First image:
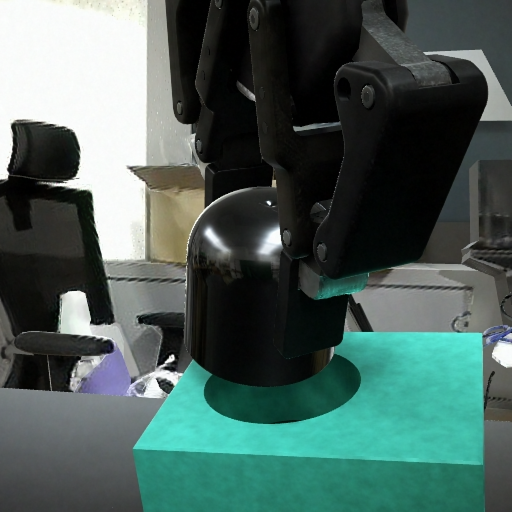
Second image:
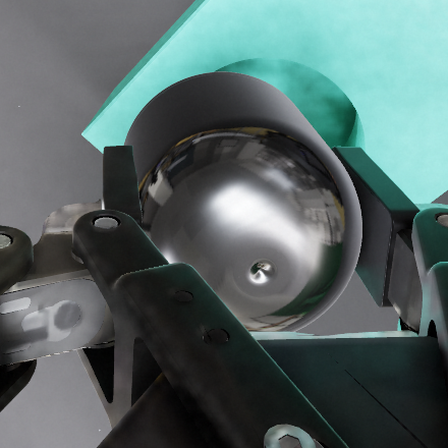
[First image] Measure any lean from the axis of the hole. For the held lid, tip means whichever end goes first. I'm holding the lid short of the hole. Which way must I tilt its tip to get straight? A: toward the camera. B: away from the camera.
A
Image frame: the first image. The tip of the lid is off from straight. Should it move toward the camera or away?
toward
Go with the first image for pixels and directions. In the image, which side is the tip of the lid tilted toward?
Left
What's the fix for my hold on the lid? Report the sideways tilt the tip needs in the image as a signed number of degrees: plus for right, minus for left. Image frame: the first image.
9°
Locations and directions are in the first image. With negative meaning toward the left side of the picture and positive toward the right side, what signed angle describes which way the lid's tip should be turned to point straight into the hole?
+9°
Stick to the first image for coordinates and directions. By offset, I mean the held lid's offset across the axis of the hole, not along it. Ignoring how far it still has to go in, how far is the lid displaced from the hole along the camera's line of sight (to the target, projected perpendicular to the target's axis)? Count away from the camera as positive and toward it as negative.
+11.3 mm
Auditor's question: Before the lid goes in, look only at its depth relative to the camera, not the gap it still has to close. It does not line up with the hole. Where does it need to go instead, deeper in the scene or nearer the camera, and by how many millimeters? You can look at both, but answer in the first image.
Nearer the camera, 11.3 mm
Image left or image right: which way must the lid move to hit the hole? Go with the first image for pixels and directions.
Image right
